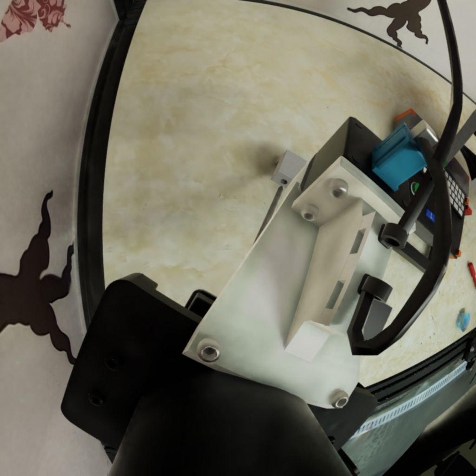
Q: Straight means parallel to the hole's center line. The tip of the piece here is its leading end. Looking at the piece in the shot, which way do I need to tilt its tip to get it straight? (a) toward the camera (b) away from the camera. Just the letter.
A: a
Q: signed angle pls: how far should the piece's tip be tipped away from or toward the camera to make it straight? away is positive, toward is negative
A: -16°
